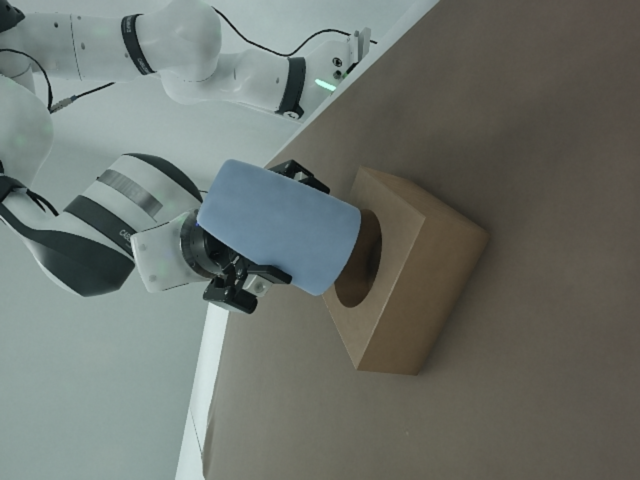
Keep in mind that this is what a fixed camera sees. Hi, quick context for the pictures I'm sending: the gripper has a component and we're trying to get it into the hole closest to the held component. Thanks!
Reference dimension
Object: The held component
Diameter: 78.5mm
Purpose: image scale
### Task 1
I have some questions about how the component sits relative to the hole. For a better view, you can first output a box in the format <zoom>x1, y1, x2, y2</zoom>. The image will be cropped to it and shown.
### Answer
<zoom>140, 100, 440, 400</zoom>
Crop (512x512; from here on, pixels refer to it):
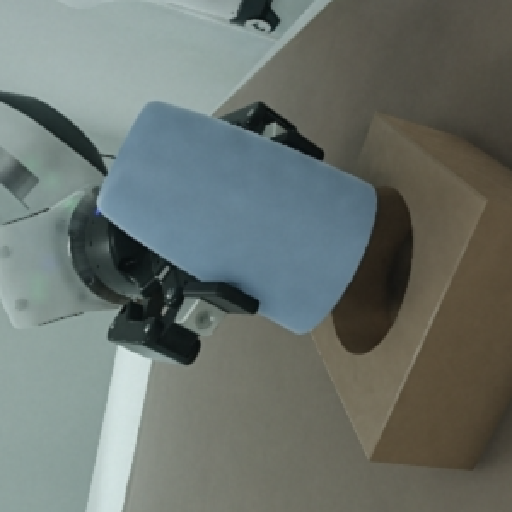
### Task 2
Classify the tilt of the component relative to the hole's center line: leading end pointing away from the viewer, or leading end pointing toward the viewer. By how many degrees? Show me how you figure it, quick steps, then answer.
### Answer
If it were straight, the component would be seen about 67° from end-on
It's seen about 73° from end-on
Its tail end leans 73 - 67 = 6° away from the viewer, so its leading end points toward the viewer
Answer: toward, 6°
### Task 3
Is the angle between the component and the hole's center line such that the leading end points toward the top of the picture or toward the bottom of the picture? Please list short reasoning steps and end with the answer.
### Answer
Leading end at (332, 258)
50 mm back along its center line: (239, 211)
If it were straight, that would be at (232, 237)
The difference has a component of 27.1 px toward the top of the picture
At about 2.21 px/mm, that's 27.1 / 2.21 = 12.3 mm
Its tail end leans asin(12.3 / 50) = 14° that way, so its leading end points toward the bottom of the picture
Answer: down
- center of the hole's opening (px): (367, 269)
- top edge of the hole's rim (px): (384, 185)
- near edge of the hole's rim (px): (409, 277)
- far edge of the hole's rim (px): (334, 262)
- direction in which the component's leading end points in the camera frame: [0.86, 0.43, 0.25]
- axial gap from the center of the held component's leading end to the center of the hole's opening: 21.0 mm
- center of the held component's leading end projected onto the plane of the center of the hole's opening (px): (371, 266)
